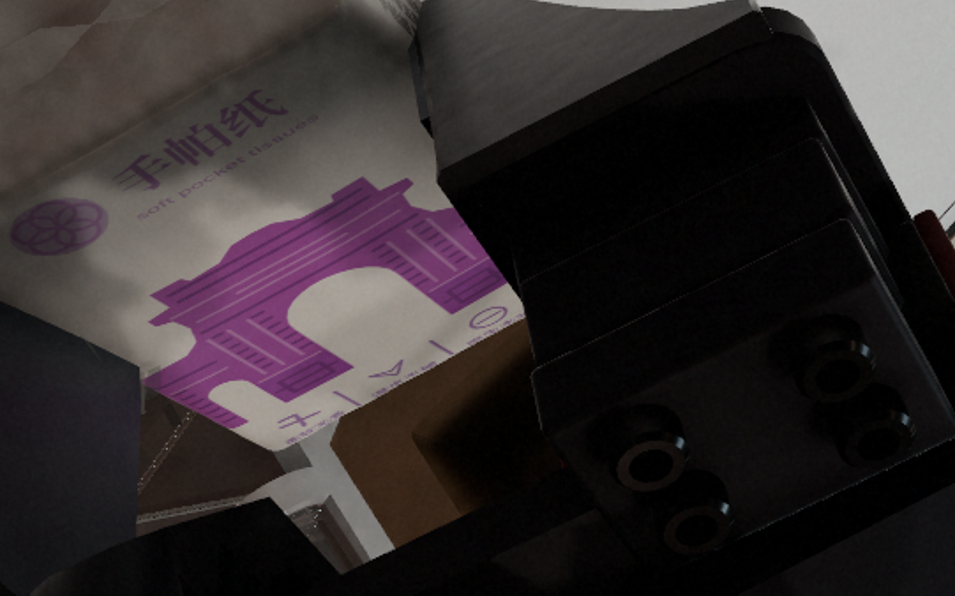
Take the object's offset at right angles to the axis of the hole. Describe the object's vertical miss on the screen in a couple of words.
Too far up
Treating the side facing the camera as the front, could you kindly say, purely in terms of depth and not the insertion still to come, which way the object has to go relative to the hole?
Toward the back
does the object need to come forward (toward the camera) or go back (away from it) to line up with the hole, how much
back, 5.5 mm
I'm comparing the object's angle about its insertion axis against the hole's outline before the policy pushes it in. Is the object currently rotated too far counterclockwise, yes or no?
No.
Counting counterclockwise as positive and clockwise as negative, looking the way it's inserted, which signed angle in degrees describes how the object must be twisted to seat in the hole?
14°
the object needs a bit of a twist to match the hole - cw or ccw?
ccw
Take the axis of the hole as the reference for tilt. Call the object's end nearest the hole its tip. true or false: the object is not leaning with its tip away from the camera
true
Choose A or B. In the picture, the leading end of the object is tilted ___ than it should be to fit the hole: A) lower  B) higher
A
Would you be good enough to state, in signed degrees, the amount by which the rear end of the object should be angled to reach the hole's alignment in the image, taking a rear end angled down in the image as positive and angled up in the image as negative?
+6°
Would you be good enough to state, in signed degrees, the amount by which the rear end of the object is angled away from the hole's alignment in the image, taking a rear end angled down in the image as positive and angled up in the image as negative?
-6°
